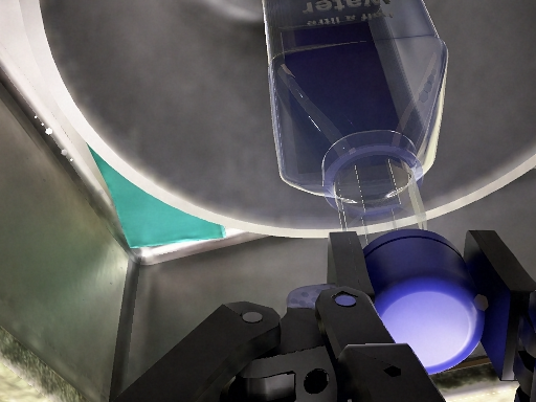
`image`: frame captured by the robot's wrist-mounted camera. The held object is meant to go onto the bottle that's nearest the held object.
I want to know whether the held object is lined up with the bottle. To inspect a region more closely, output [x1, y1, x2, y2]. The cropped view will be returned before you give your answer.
[210, 92, 520, 402]
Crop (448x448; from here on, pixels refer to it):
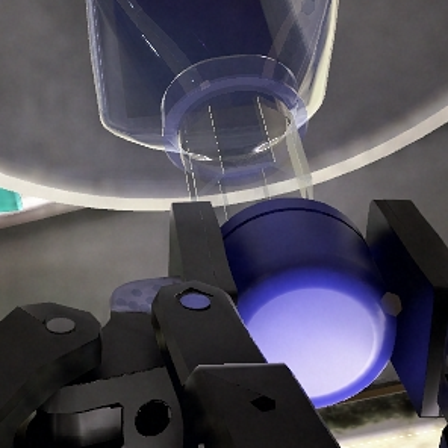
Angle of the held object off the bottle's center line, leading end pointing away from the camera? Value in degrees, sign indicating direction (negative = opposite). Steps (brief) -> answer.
If it were straight, the held object would be seen about 55° from end-on
It's seen about 33° from end-on
Its tail end leans 55 - 33 = 22° toward the camera, so its leading end points away from the camera
Final answer: 22
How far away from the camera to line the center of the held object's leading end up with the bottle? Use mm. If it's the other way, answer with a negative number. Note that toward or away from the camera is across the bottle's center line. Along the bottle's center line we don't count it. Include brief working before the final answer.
Leading end at (284,272), bottle at (252,204)
Gap along the axis ≈ 19.0 mm
Pushed straight on, it lands at (265,196)
Its miss has a component of 5.2 px toward the camera
Scale that way ≈ 3.12 px/mm
Offset = 5.2 / 3.12 = 1.7 mm
Final answer: 1.7
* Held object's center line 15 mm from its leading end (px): (299,317)
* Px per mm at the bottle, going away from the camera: 3.1
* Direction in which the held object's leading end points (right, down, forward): [0.03, -0.41, 0.91]
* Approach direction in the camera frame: [-0.06, -0.72, 0.69]
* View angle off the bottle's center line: 51°
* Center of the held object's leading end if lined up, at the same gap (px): (270,280)
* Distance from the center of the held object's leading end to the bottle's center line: 3.3 mm
